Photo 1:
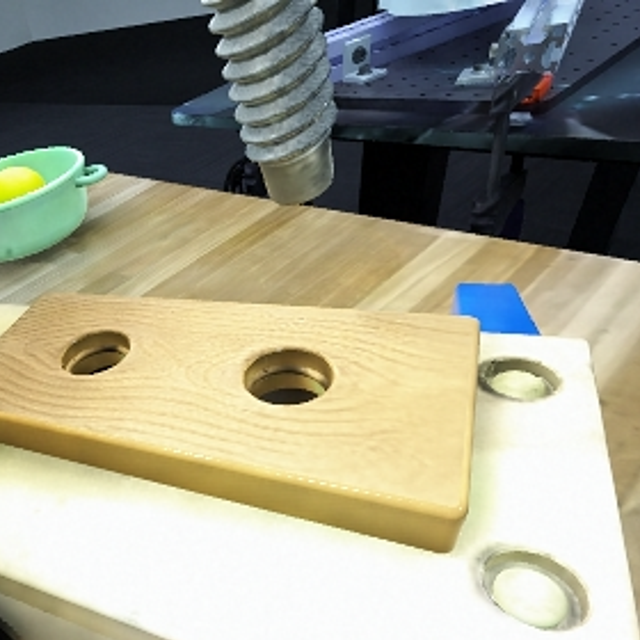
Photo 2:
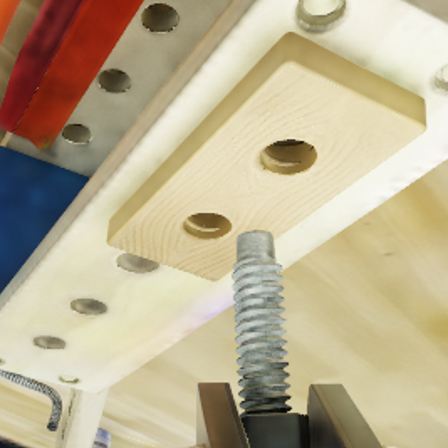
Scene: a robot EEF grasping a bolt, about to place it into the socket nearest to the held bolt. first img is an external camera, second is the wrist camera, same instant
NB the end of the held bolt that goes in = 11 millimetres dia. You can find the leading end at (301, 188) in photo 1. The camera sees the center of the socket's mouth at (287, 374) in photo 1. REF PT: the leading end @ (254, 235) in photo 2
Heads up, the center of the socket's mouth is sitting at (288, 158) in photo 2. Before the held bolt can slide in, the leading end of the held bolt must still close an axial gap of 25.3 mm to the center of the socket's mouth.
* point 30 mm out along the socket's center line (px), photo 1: (279, 180)
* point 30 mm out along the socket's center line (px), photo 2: (286, 266)
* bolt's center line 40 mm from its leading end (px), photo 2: (265, 410)
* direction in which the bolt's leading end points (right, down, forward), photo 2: [-0.03, -0.98, 0.17]
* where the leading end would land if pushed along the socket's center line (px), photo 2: (257, 144)
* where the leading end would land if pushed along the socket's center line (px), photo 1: (303, 339)

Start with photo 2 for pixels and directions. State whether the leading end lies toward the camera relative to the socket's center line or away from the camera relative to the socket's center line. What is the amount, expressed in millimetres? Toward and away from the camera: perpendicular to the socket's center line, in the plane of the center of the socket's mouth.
toward, 6 mm

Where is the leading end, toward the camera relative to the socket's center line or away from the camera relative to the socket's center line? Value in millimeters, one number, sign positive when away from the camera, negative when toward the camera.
-6

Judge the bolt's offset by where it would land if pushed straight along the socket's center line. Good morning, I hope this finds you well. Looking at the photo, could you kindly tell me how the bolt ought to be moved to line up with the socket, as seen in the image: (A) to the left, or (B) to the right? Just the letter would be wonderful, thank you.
B

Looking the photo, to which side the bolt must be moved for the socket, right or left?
Right

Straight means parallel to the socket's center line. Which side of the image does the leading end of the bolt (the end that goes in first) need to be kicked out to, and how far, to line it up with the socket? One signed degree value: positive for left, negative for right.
-5°

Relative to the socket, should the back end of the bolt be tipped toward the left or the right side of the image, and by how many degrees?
Toward the left side, 5 degrees

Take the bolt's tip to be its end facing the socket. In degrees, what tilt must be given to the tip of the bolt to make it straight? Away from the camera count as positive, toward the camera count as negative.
+13°

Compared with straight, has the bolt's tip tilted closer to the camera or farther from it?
Closer to the camera.

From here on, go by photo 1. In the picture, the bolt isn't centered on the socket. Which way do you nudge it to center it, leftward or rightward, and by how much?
Leftward, 3 mm

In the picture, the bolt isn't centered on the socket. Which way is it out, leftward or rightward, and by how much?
Rightward, 3 mm
